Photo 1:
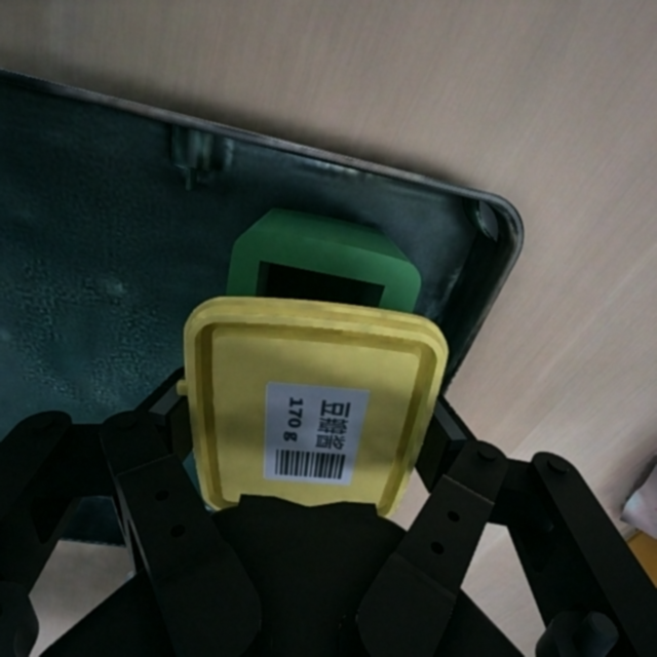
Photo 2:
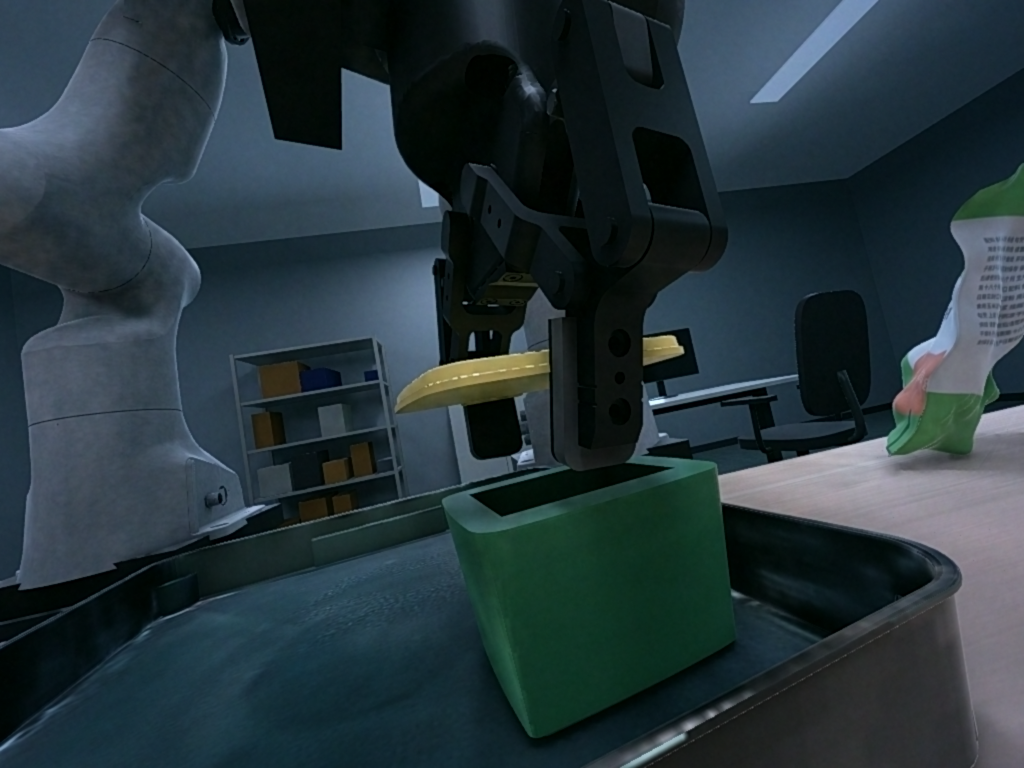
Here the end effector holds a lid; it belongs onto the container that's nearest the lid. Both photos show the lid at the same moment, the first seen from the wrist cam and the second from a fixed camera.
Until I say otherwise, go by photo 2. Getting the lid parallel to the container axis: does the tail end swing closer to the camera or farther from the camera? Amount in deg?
0°
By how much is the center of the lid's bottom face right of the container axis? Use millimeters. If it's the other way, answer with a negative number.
-6.2
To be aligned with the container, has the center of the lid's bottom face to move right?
Yes
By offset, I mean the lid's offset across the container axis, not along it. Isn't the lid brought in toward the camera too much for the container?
Yes
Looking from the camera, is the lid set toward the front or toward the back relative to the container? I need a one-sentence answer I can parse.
It is set toward the front.
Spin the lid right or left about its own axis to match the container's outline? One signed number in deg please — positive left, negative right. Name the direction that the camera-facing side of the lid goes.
8
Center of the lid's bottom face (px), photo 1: (304, 422)
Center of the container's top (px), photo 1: (311, 344)
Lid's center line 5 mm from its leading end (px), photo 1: (303, 434)
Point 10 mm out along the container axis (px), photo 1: (310, 360)
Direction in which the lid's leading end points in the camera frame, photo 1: [0.01, -0.52, 0.85]
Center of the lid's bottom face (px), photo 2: (529, 389)
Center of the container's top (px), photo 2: (565, 482)
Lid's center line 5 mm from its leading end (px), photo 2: (526, 375)
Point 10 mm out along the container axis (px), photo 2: (559, 454)
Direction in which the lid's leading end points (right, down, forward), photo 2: [0.19, 0.98, -0.08]
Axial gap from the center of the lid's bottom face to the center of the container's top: 34.7 mm
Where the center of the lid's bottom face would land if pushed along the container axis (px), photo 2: (548, 487)
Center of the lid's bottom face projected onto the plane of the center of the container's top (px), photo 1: (308, 358)
